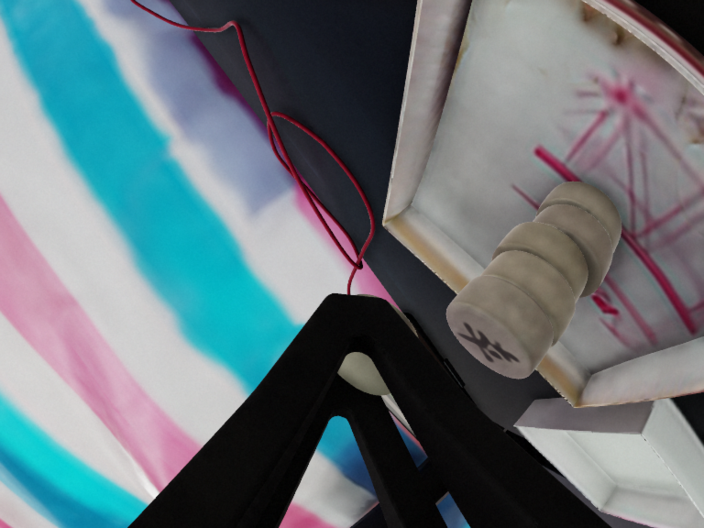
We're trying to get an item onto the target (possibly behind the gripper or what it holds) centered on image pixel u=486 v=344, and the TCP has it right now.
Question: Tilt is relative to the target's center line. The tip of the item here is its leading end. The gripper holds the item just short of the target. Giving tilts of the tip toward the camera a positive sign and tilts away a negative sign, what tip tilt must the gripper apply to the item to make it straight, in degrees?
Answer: +27°
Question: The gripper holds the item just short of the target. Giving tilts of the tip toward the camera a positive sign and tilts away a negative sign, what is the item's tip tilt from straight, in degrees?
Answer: -27°
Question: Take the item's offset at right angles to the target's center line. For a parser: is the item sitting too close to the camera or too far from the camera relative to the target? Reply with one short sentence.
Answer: It is too far from the camera.
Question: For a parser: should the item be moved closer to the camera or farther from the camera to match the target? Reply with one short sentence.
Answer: It should be moved closer to the camera.
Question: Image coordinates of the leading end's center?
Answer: x=379, y=335
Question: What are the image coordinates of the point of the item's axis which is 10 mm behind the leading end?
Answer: x=357, y=356
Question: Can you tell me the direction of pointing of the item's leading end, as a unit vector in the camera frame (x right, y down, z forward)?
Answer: [0.60, -0.42, 0.68]
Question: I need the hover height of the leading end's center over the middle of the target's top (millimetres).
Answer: 13 mm
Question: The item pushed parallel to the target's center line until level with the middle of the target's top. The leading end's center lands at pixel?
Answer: x=412, y=302
